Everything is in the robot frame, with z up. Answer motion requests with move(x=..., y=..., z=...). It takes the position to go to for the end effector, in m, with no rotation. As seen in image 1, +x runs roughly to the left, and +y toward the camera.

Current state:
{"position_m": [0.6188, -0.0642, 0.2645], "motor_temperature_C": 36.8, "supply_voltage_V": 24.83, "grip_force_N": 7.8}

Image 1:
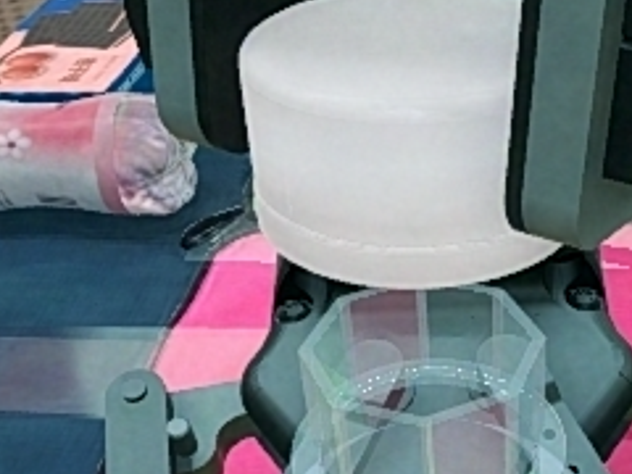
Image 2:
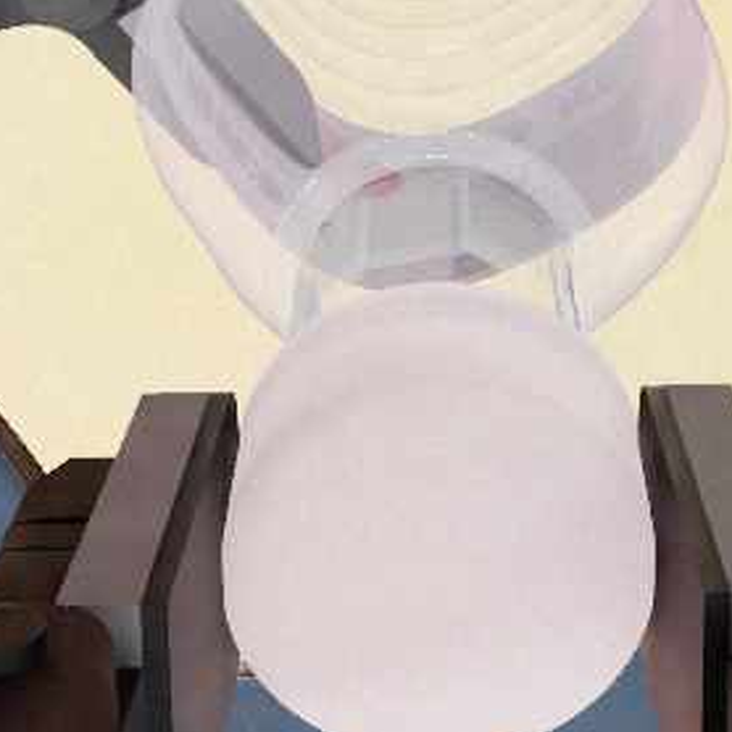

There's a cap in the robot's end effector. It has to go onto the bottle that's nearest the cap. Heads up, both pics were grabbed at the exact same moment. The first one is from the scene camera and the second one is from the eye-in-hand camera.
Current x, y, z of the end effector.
[0.6188, -0.0642, 0.2645]
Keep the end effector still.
move(x=0.6188, y=-0.0642, z=0.2645)
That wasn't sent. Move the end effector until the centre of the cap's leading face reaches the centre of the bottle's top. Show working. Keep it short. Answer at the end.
Now at [0.6188, -0.0642, 0.2645]
Move by [0.0006, 0.0014, -0.0163]
x: 0.6188 + 0.0006 = 0.6194
y: -0.0642 + 0.0014 = -0.0628
z: 0.2645 - 0.0163 = 0.2482
Answer: move(x=0.6194, y=-0.0628, z=0.2482)
